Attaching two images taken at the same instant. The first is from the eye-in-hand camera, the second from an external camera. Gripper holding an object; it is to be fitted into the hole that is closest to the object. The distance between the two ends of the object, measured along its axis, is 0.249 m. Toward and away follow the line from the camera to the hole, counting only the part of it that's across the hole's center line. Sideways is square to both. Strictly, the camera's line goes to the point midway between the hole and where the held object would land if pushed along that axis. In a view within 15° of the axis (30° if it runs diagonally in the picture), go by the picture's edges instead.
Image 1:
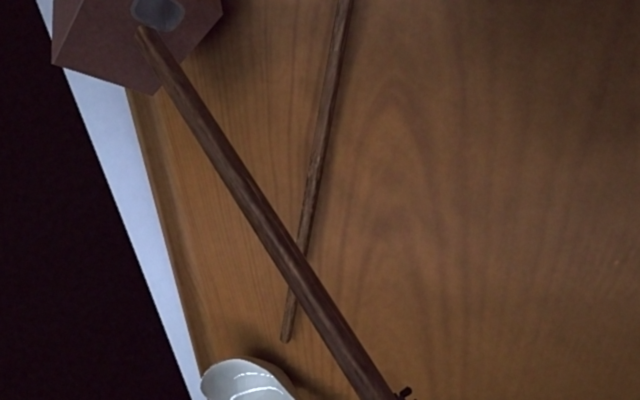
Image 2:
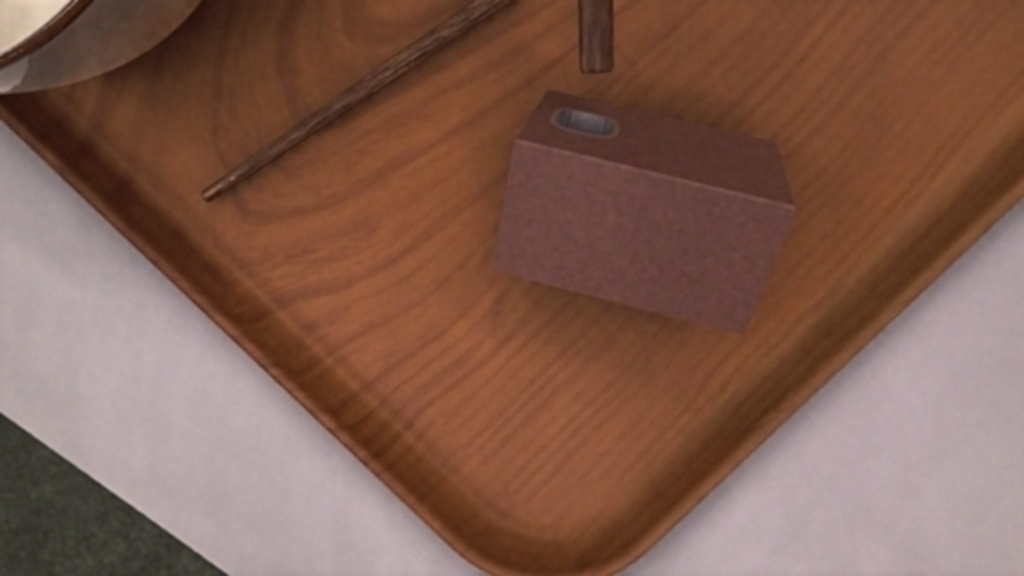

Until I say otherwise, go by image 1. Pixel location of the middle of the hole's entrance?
(158, 11)
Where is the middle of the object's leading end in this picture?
(144, 34)
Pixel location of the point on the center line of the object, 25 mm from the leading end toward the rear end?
(186, 98)
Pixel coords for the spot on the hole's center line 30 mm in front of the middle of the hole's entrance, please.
(166, 95)
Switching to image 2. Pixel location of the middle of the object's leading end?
(596, 73)
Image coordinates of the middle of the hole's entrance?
(585, 122)
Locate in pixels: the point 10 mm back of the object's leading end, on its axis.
(596, 14)
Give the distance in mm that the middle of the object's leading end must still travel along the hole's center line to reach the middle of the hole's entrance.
11 mm
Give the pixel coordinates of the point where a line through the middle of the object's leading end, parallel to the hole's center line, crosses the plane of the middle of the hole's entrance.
(583, 130)
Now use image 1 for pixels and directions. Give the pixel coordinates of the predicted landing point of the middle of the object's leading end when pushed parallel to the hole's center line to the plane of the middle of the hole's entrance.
(142, 4)
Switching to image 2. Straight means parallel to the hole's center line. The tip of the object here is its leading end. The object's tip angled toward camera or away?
toward
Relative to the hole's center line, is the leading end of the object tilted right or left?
right
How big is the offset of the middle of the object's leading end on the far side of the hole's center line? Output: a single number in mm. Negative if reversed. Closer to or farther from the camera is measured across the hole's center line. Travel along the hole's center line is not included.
-4
